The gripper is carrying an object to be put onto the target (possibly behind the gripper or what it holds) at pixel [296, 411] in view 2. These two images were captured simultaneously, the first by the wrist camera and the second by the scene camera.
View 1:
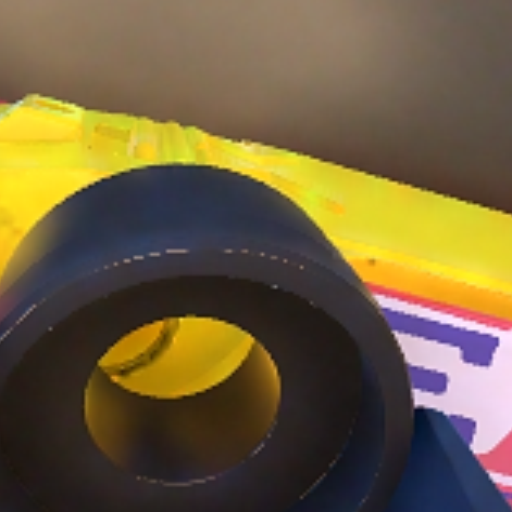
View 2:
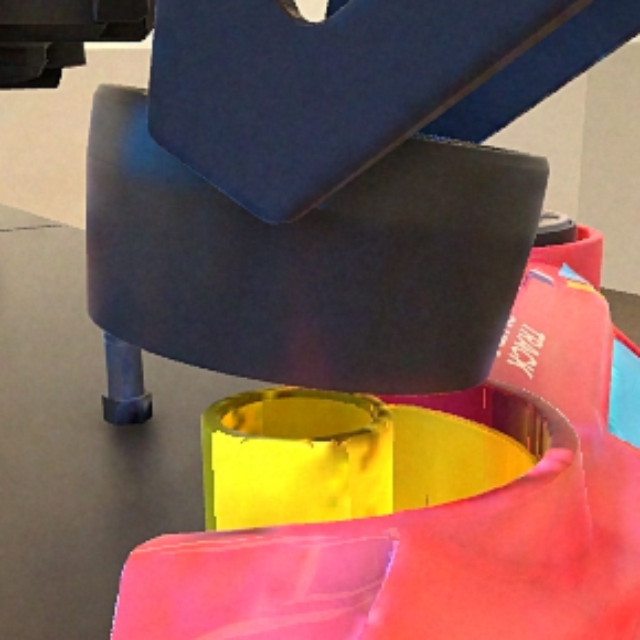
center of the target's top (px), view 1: x=105, y=312

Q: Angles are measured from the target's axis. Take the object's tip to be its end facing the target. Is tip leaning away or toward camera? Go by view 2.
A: toward

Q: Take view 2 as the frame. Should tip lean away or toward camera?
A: away
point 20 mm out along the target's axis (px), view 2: x=293, y=216
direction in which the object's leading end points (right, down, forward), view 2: [-0.16, 0.94, 0.32]
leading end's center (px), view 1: x=173, y=324

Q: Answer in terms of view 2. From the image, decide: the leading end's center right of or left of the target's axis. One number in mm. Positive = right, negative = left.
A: -1
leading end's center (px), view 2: x=290, y=336
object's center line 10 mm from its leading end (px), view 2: x=304, y=245
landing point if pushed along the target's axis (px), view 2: x=291, y=388
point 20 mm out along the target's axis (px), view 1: x=99, y=384
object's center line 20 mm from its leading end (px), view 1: x=187, y=432

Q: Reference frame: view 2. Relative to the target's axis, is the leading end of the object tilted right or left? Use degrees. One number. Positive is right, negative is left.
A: -10

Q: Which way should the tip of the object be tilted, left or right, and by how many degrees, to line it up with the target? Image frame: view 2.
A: Right, 10 degrees

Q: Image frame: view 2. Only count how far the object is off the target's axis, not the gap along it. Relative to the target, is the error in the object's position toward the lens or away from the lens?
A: Away from the lens

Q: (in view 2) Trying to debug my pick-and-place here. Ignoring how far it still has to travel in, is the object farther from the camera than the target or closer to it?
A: Farther
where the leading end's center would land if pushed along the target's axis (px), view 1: x=171, y=306
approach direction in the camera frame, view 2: [0.02, 0.94, 0.35]

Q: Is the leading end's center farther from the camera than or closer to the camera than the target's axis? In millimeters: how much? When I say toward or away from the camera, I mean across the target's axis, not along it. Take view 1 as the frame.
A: closer, 1 mm
